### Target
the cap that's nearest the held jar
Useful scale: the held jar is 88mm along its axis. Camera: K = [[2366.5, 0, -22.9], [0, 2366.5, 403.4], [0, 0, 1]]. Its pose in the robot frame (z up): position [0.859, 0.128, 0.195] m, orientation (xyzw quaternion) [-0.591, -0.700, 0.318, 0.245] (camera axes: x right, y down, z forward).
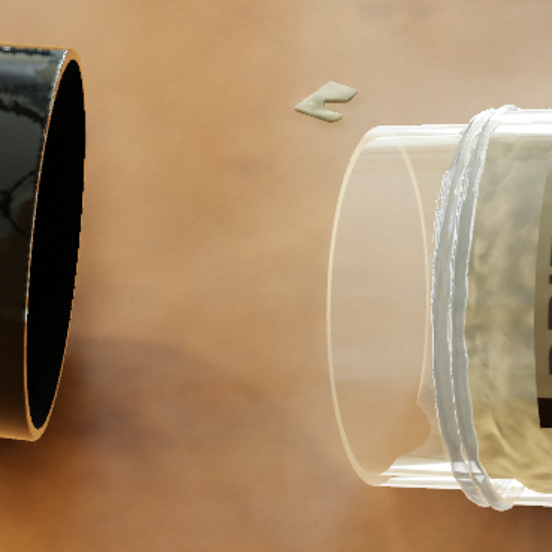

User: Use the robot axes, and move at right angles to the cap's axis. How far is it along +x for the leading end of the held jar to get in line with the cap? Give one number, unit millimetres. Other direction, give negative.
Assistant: 0.5
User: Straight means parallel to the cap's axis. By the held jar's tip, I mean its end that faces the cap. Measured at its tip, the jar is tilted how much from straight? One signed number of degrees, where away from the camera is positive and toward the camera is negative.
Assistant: +17°
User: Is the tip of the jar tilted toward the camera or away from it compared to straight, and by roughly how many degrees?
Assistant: Away from the camera, 17°
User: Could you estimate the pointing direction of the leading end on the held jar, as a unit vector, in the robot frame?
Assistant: [-0.17, -0.95, -0.25]
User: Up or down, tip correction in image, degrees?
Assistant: Up 5°
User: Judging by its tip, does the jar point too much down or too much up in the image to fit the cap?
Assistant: down
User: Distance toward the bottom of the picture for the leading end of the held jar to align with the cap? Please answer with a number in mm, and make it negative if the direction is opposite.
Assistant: -3.3
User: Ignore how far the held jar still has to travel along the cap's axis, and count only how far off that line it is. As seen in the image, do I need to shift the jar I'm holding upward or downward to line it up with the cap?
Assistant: upward
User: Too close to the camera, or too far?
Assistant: Too far.
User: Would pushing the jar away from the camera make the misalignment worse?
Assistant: Yes
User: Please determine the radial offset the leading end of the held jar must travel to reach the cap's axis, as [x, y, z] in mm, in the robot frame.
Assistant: [0.5, 0.0, 4.7]
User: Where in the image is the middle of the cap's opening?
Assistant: (57, 245)
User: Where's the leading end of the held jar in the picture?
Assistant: (381, 306)
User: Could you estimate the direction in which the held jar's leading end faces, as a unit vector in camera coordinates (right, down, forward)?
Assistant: [-0.90, -0.03, 0.44]
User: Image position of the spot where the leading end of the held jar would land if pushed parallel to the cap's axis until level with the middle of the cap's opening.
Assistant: (57, 275)
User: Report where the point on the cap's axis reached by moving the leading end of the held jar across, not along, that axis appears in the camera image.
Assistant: (384, 276)
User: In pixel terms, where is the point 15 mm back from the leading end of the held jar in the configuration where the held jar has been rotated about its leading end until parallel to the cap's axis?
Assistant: (518, 320)
